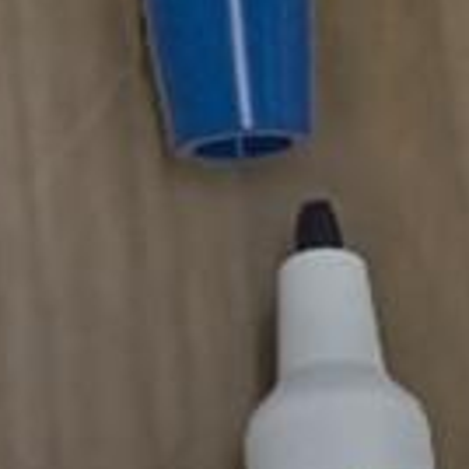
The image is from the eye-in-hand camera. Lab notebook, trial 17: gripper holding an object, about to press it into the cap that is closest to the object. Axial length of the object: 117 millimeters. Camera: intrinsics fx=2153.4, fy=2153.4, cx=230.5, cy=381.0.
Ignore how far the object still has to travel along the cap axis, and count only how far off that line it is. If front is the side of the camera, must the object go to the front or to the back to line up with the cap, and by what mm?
To the back, 5.3 mm.

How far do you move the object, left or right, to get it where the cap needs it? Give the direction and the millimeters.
6.4 mm left

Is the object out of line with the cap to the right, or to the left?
right

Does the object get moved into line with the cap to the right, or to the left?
left

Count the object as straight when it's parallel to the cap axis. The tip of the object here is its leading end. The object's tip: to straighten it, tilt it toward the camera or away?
Toward, by 18°.

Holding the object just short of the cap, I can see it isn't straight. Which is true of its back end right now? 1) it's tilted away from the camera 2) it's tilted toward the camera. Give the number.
2
